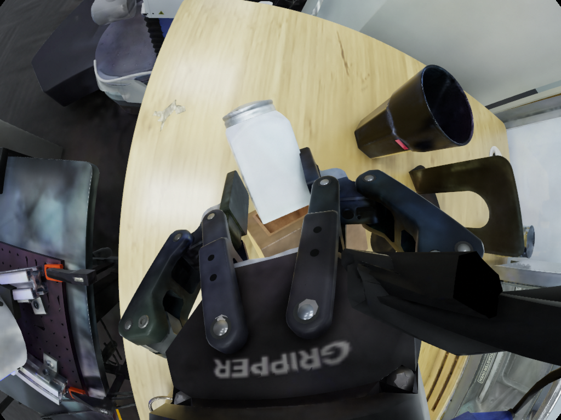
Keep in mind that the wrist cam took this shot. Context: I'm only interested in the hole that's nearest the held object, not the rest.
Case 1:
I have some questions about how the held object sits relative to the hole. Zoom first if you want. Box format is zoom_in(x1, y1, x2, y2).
zoom_in(170, 90, 480, 400)
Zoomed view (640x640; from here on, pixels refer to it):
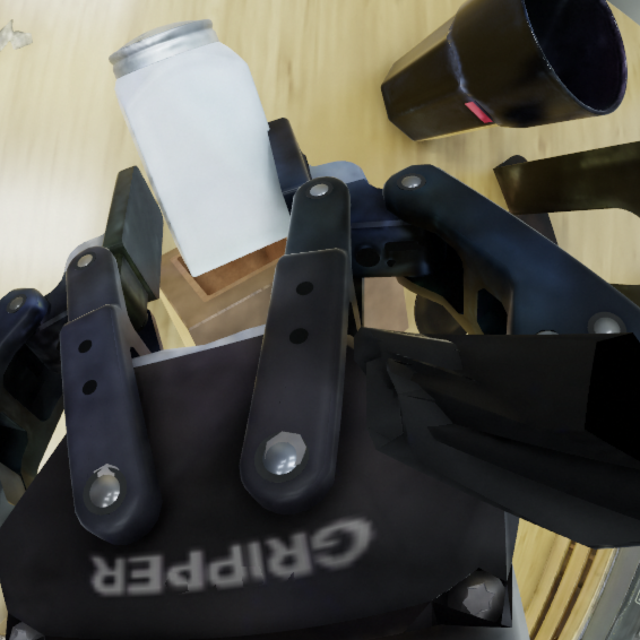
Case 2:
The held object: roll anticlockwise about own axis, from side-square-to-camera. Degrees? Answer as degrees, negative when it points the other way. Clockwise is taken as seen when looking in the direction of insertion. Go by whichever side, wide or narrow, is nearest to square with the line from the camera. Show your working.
Across its leading end, its midline runs from (183, 260) to (283, 217)
Square to the camera, that would run from (182, 257) to (285, 219)
So it's rolled about 9° anticlockwise
So: 9
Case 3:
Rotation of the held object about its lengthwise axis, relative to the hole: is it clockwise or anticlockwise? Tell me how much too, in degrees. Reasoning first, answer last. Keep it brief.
Across its leading end, its midline runs from (183, 260) to (283, 217)
Matched to the hole, that would run from (184, 262) to (280, 215)
So it's rolled about 7° clockwise
So: 7° clockwise
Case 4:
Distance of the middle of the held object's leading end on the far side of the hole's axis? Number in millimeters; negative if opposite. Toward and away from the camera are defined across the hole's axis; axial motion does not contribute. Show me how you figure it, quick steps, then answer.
Leading end at (234, 238), hole at (233, 253)
Gap along the axis ≈ 18.1 mm
Pushed straight in, it lands at (250, 283)
Its miss has a component of 34.6 px nearer to the camera
Scale that way ≈ 1.45 px/mm
Offset = 34.6 / 1.45 = 23.9 mm
So: -23.9
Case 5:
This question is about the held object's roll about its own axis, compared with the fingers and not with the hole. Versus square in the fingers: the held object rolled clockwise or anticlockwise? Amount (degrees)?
18° anticlockwise
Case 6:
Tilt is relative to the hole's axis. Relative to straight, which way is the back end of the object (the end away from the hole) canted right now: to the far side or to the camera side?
Far side
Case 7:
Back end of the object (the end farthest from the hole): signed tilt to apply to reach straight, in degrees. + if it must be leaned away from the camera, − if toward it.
-7°
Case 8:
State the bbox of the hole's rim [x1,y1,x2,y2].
[176, 217, 298, 296]
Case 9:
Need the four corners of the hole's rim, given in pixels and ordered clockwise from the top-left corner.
(176, 258), (254, 217), (298, 247), (208, 296)
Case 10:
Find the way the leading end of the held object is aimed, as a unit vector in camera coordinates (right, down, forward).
[0.33, 0.87, 0.36]
